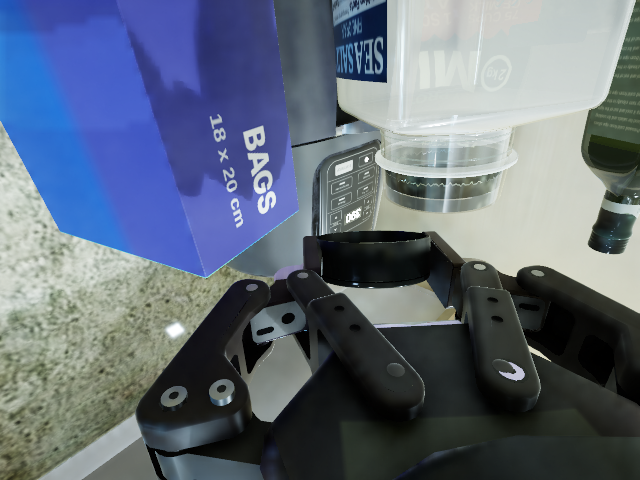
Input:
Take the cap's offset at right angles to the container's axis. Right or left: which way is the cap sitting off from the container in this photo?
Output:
left

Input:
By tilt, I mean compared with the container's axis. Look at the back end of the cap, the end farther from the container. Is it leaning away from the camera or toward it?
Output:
Toward it

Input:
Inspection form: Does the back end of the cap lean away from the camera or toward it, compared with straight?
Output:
The back end leans 22° toward the camera.

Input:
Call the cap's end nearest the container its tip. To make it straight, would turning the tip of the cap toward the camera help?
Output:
Yes

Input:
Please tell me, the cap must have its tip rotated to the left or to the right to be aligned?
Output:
To the right.

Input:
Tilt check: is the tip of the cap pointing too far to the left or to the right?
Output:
left
